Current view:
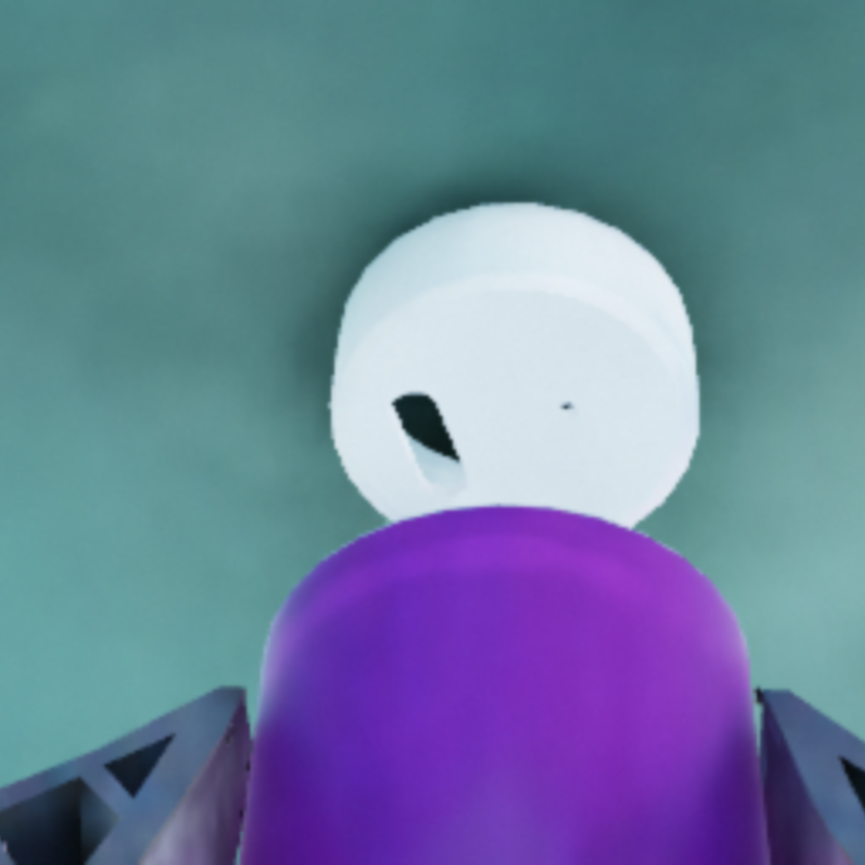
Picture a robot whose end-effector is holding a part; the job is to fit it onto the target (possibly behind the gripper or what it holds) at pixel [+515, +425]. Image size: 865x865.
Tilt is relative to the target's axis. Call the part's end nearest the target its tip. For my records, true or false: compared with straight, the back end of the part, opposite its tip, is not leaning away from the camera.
False

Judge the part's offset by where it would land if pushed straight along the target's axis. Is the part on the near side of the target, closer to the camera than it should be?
No

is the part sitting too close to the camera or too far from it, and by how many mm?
too far from the camera, 4.1 mm

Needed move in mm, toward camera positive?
4.1 mm
